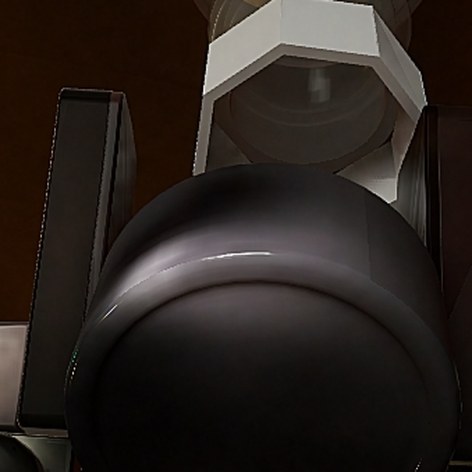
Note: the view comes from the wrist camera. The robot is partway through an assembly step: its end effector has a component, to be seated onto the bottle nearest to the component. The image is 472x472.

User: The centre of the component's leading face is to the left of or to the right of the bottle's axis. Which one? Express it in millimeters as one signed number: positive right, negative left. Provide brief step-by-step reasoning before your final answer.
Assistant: Leading end at (267, 314), bottle at (308, 151)
Gap along the axis ≈ 31.2 mm
Pushed straight on, it lands at (271, 149)
Its miss has a component of 37.4 px left
Scale that way ≈ 7.99 px/mm
Offset = 37.4 / 7.99 = 4.7 mm
Answer: -4.7
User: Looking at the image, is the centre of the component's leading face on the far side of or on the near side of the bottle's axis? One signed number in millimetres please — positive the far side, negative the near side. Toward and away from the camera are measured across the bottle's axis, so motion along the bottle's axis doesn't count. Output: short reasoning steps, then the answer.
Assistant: Leading end at (267, 314), bottle at (308, 151)
Gap along the axis ≈ 31.2 mm
Pushed straight on, it lands at (271, 149)
Its miss has a component of 2.3 px to the near side
Scale that way ≈ 6.77 px/mm
Offset = 2.3 / 6.77 = 0.3 mm
Answer: -0.3
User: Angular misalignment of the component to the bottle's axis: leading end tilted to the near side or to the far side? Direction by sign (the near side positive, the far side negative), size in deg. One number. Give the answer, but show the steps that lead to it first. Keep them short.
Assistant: If it were straight, the component would be seen about 41° from end-on
It's seen about 35° from end-on
Its tail end leans 41 - 35 = 6° to the near side, so its leading end points to the far side
Answer: -6
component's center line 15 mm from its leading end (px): (260, 411)
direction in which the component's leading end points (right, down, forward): [0.07, -0.53, 0.84]
